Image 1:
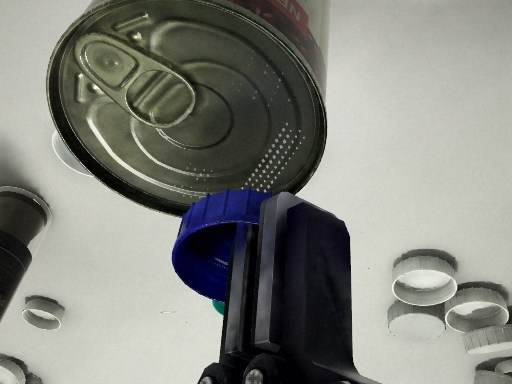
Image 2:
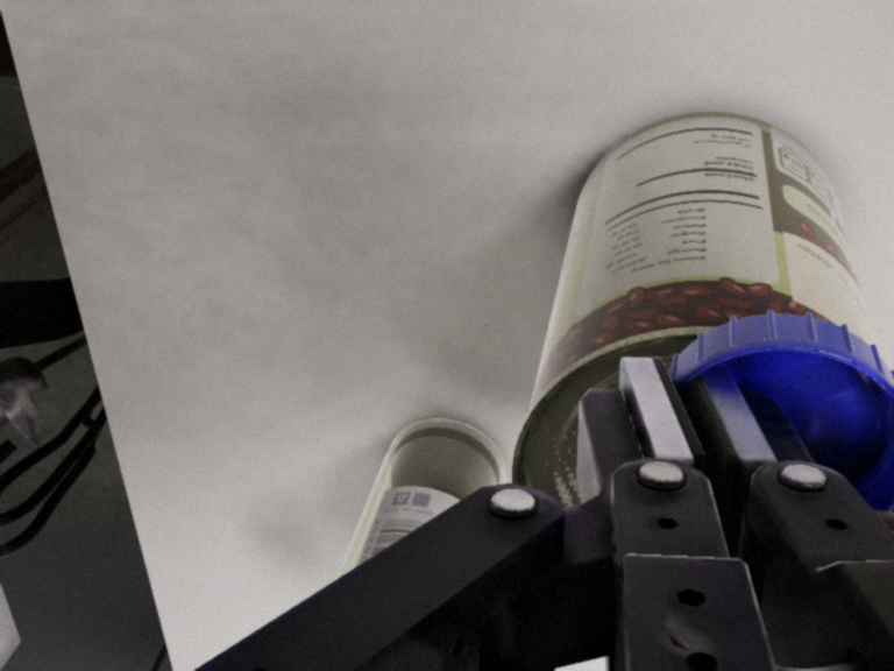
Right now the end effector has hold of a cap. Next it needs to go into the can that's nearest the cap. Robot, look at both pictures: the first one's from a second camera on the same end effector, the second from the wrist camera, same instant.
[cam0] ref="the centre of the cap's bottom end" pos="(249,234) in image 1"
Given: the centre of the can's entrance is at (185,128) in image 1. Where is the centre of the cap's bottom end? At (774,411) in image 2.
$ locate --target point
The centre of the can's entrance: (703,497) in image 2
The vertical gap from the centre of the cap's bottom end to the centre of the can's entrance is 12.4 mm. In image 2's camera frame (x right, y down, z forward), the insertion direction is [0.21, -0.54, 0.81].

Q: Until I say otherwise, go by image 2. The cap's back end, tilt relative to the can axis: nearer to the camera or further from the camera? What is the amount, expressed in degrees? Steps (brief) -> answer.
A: Leading end at (774,411)
10 mm back along its center line: (777,448)
If it were straight, that would be at (778,450)
The difference has a component of 1.9 px nearer to the camera
At about 4.99 px/mm, that's 1.9 / 4.99 = 0.4 mm
Its back end leans asin(0.4 / 10) = 2° that way, so its leading end points further from the camera
So: 2 deg nearer
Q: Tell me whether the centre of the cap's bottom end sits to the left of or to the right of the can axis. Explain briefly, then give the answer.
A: Leading end at (774,411), can at (703,497)
Gap along the axis ≈ 12.4 mm
Pushed straight in, it lands at (770,368)
Its miss has a component of 72.4 px to the right
Scale that way ≈ 5.64 px/mm
Offset = 72.4 / 5.64 = 12.8 mm
So: Right
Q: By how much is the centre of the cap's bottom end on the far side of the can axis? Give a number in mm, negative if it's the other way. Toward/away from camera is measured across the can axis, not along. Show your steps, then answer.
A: Image 2: leading end at (774,411), can at (703,497)
Image 1: leading end at (249,234), can at (185,128)
Let g be the gap along the axis, d the offset away from image 2's camera, and s the offset to the right in image 2
s ≈ 12.8 mm
In image 2 it looks -14.4 mm out along the axis: 0.66 g + 0.75 d - 0.04 s = -14.4
In image 1 it looks 26.4 mm across the axis (right is positive): -0.98 d - 0.21 s = 26.4
Solving: g = 12.7 mm, d = -29.7 mm
So: -29.7
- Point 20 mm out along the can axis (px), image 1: (167,180)
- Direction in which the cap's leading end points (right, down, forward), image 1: [0.09, -0.73, 0.68]
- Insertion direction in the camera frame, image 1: [0.13, -0.71, 0.69]
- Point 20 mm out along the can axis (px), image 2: (703,573)
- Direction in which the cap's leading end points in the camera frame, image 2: [0.22, -0.51, 0.83]
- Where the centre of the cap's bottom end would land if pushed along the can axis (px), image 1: (254,202)
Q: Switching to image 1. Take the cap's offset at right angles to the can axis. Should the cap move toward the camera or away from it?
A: toward
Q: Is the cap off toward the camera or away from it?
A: away
